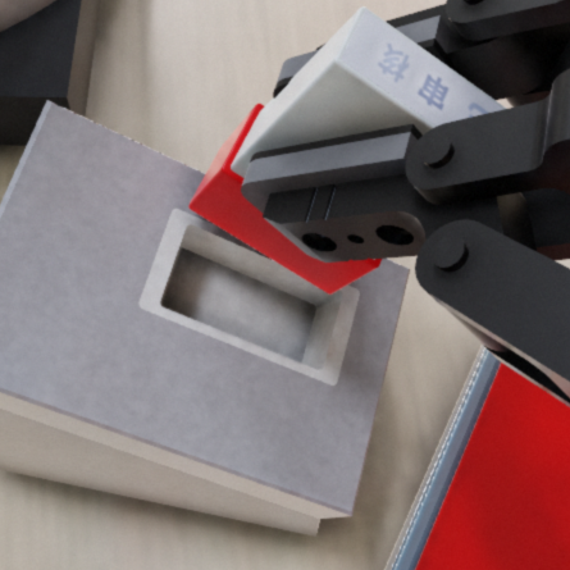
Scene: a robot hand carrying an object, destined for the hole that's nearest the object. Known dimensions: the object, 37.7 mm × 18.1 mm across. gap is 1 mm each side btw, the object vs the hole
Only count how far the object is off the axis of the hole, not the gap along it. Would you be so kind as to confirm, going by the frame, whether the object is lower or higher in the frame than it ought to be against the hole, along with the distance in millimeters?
Higher, 17 mm

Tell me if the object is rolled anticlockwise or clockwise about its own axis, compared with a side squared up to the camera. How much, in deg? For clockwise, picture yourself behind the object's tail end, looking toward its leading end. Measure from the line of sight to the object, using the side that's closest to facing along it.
Anticlockwise, 21°

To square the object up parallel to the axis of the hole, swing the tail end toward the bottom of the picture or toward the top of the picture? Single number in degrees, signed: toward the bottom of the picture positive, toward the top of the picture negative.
1

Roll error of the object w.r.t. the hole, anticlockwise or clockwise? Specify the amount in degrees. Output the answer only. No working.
Clockwise, 9°

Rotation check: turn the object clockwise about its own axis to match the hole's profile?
No
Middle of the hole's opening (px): (255, 298)
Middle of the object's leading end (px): (276, 220)
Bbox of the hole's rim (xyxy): [158, 222, 343, 371]
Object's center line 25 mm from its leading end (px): (325, 179)
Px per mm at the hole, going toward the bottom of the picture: 4.4
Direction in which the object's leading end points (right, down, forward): [-0.43, 0.27, 0.86]
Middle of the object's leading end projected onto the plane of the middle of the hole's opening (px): (269, 226)
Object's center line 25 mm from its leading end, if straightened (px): (326, 181)
